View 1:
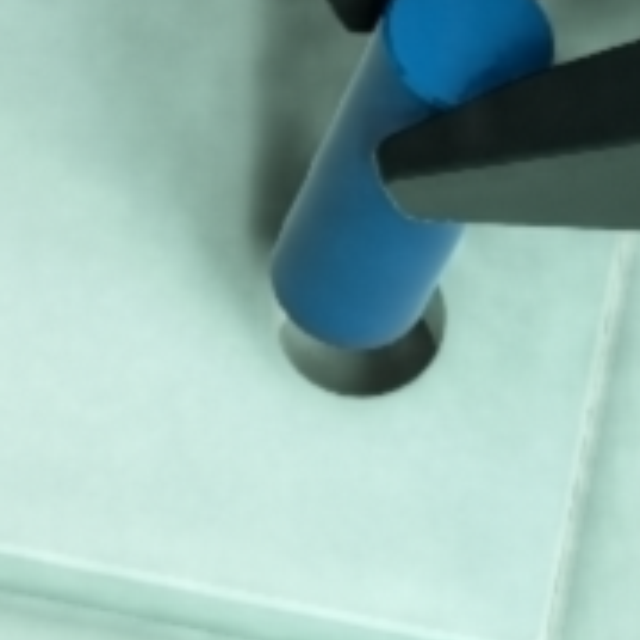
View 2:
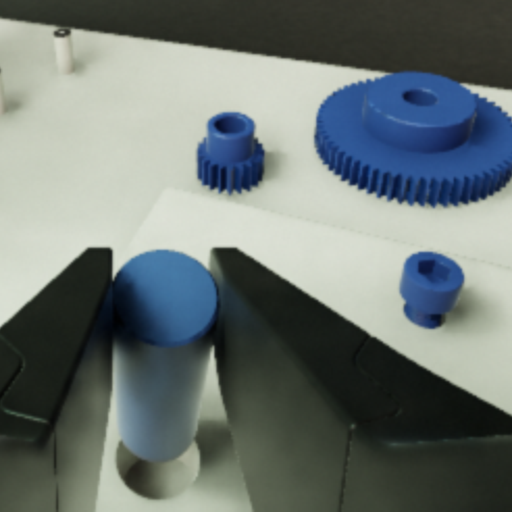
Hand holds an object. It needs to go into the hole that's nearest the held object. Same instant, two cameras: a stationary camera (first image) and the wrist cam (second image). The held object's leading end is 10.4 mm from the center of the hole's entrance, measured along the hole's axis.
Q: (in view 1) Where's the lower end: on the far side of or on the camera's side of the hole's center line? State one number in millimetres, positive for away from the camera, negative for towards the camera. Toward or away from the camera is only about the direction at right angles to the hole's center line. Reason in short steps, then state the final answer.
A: View 1: lower end at [348, 278], hole at [359, 315]
View 2: lower end at [156, 421], hole at [157, 457]
Let g be the gap along the axis, d the offset away from view 1's camera, and s the offset to the right in view 1
s ≈ -1.5 mm
In view 1 it looks 3.4 mm out along the axis: 0.35 g + 0.94 d = 3.4
In view 2 it looks 6.4 mm out along the axis: 0.5 g - 0.31 d - 0.81 s = 6.4
Solving: g = 10.2 mm, d = -0.2 mm
Final answer: -0.2
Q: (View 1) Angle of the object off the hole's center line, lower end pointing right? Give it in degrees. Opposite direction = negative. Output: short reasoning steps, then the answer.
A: Lower end at [348, 278]
30 mm back along its center line: [420, 134]
If it were straight, that would be at [358, 163]
The difference has a component of 58.3 px right
At about 10.87 px/mm, that's 58.3 / 10.87 = 5.4 mm
Its top leans asin(5.4 / 30) = 10° that way, so its lower end points left
Final answer: -10
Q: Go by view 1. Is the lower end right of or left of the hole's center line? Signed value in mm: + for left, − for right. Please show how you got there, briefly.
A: Lower end at [348, 278], hole at [359, 315]
Gap along the axis ≈ 10.4 mm
Pushed straight in, it lands at [344, 315]
Its miss has a component of 15.3 px left
Scale that way ≈ 10.08 px/mm
Offset = 15.3 / 10.08 = 1.5 mm
Final answer: 1.5
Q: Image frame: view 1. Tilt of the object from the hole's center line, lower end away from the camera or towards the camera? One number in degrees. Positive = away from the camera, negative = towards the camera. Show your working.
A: If it were straight, the object would be seen about 21° from end-on
It's seen about 29° from end-on
Its top leans 29 - 21 = 8° away from the camera, so its lower end points towards the camera
Final answer: -8
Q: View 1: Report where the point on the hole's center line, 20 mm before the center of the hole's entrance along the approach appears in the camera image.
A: [367, 243]
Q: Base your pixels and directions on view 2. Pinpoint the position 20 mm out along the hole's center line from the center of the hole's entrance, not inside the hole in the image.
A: [152, 398]
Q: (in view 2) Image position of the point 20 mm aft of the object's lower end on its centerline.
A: [159, 378]
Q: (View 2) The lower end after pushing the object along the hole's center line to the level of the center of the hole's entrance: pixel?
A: [158, 450]
